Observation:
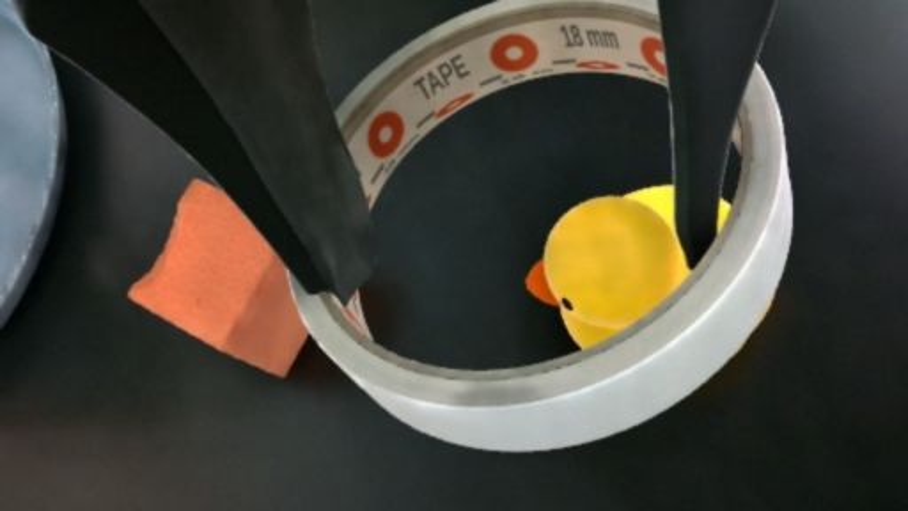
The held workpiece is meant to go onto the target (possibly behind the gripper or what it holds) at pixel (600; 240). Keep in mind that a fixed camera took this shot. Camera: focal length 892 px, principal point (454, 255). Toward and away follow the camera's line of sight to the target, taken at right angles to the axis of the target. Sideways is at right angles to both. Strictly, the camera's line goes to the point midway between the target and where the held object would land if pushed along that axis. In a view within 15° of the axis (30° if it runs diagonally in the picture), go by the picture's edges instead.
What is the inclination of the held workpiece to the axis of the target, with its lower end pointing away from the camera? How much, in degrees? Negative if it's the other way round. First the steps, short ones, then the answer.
If it were straight, the held workpiece would be seen about 26° from end-on
It's seen about 39° from end-on
Its upper end leans 39 - 26 = 13° away from the camera, so its lower end points toward the camera
=> -13
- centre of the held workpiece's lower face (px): (539, 226)
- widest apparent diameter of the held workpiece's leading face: 481 px
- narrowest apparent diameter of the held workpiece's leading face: 380 px
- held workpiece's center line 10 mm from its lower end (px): (523, 195)
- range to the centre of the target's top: 18.1 cm
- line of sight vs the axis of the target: 23 degrees
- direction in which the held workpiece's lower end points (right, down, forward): [0.36, 0.53, 0.77]
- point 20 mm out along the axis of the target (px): (580, 202)
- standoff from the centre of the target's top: 14.6 mm
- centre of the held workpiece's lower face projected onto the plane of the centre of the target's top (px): (556, 252)
